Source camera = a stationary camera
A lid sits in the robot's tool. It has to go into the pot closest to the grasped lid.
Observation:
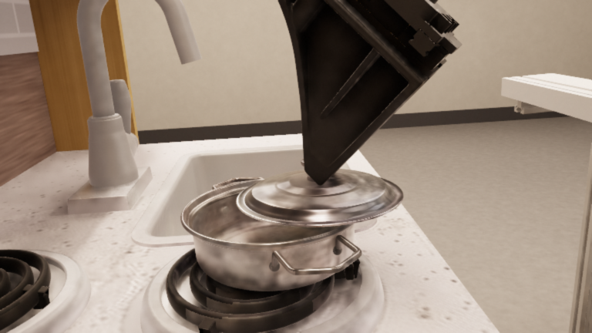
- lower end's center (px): [319, 195]
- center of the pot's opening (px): [272, 204]
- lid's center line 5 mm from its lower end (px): [318, 187]
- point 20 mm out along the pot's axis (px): [270, 170]
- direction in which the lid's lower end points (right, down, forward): [0.05, 0.96, 0.26]
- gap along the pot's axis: 3 mm
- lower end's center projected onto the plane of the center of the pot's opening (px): [319, 201]

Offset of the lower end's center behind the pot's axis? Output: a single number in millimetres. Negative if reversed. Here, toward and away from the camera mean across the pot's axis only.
2

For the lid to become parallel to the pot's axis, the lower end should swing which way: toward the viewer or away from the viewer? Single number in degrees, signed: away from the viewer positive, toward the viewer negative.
1.1

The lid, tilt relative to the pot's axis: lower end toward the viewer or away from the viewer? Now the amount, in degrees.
toward, 1.1 degrees
